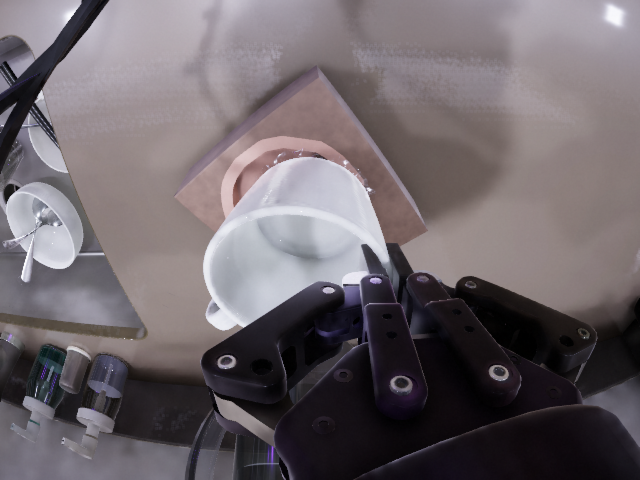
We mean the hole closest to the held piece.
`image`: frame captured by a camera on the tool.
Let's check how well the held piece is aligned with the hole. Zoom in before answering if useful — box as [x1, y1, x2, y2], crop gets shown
[170, 80, 440, 350]
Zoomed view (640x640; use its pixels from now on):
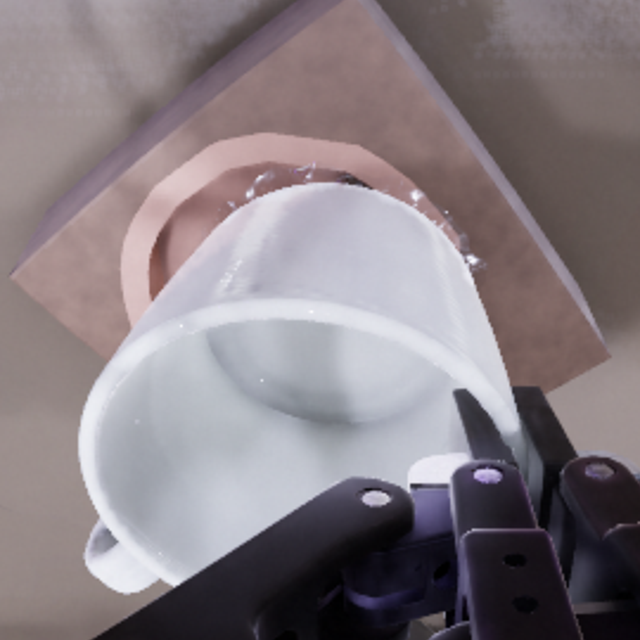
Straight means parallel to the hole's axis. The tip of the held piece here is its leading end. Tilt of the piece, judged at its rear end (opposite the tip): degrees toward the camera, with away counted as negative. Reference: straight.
2°
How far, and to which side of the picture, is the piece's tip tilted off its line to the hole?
7° to the right
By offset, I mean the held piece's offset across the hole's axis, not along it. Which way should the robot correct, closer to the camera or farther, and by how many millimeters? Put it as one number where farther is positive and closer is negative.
+5.9 mm
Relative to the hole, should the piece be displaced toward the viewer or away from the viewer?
Away from the viewer
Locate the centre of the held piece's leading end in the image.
[334, 305]
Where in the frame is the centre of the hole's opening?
[289, 295]
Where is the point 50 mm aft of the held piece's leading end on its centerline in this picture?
[313, 431]
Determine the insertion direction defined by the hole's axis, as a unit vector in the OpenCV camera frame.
[-0.04, -0.64, 0.77]
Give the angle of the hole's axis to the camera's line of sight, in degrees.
34°
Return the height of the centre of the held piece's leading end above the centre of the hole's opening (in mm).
13.8 mm
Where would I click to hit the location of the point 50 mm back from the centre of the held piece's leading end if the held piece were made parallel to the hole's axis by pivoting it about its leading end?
[340, 439]
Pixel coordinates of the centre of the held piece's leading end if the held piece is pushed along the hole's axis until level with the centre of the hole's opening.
[333, 277]
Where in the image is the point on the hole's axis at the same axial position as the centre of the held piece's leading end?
[288, 323]
